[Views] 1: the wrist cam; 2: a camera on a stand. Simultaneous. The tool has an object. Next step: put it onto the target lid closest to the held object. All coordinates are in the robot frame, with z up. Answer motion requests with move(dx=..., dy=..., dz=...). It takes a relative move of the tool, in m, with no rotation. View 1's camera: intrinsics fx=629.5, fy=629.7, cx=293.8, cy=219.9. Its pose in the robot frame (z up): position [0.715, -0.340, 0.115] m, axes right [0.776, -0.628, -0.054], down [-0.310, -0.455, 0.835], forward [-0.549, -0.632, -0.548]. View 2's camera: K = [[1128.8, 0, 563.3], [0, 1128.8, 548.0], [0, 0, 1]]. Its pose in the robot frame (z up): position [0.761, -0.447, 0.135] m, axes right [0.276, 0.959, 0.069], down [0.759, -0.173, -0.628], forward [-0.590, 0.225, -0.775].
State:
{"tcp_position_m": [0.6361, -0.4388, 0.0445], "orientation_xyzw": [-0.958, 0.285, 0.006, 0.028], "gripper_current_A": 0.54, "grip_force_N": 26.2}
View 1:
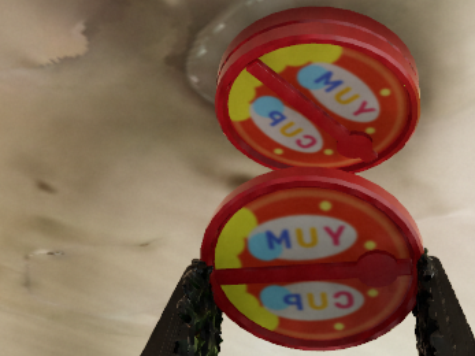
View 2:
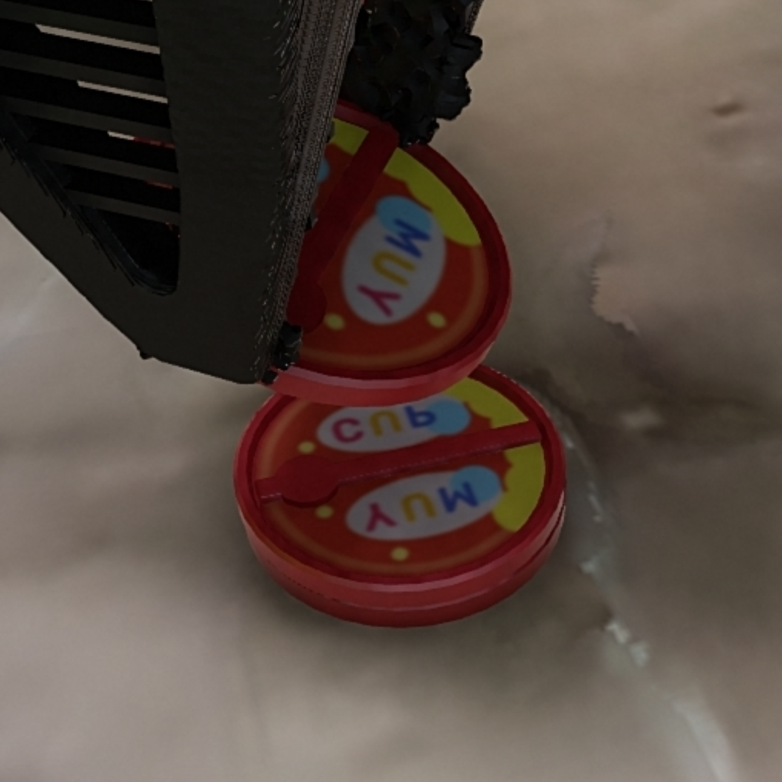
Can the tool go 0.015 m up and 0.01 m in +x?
move(dx=0.0100, dy=0.0000, dz=0.0150)

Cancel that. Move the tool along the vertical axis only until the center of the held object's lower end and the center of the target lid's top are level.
move(dx=0.0000, dy=0.0000, dz=-0.0349)
